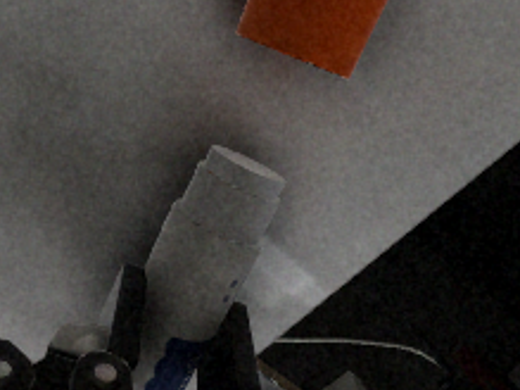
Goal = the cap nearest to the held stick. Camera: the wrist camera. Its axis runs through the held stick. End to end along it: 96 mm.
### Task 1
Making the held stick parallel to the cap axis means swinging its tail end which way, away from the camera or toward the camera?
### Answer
Away

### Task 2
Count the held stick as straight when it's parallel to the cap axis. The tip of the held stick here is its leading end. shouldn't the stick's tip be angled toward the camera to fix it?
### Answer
yes

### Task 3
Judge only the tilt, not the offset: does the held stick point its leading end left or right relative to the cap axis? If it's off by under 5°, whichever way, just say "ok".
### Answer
ok
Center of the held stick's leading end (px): (249, 163)
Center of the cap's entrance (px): (291, 56)
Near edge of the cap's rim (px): (291, 55)
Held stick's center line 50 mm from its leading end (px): (171, 317)
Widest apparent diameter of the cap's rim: 110 px
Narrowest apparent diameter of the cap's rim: 2 px
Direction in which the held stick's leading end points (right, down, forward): [0.41, -0.84, -0.36]
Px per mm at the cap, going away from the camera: 0.0
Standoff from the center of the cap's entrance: 26.3 mm
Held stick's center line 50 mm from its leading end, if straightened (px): (183, 314)
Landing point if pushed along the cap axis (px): (294, 57)
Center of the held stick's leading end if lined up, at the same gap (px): (245, 165)
